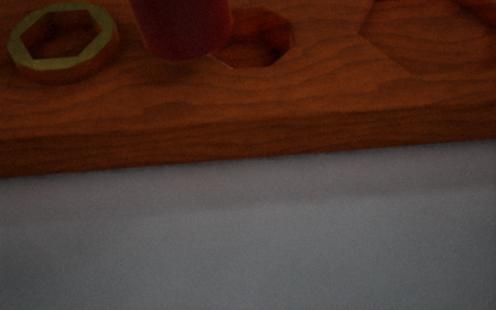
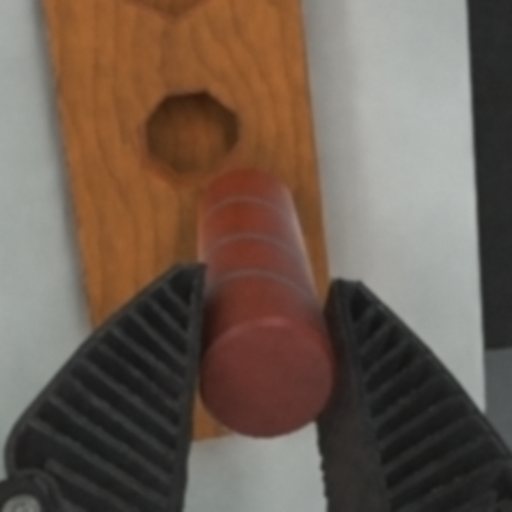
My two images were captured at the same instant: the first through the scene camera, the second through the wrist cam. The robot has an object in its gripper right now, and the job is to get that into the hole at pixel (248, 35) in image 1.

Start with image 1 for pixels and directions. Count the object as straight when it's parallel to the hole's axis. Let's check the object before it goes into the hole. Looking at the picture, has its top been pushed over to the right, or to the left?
Left

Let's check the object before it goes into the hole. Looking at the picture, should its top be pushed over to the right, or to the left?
Right

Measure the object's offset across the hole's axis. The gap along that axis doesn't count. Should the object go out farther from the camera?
Yes

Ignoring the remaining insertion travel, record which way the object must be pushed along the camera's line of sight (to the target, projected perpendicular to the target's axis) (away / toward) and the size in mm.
Away, 11 mm

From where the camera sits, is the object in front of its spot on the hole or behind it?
in front

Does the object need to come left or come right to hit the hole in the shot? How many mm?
Right, 17 mm

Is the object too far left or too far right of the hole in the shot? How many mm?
Left, 17 mm

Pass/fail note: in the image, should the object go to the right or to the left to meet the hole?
To the right
